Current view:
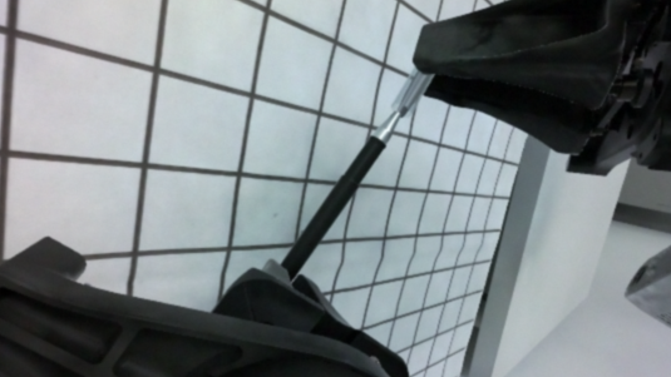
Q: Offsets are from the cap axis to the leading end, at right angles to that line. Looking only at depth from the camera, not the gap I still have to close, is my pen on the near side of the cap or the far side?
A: It's on the far side.
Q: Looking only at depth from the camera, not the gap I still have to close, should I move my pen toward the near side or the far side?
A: Toward the near side.
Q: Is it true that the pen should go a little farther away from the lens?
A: No
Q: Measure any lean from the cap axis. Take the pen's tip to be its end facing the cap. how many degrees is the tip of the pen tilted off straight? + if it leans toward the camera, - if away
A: +11°
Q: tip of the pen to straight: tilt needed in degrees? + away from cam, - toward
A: +11°
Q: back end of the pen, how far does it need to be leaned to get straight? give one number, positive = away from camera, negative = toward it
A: -11°
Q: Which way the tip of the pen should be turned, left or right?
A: It should be turned to the left.
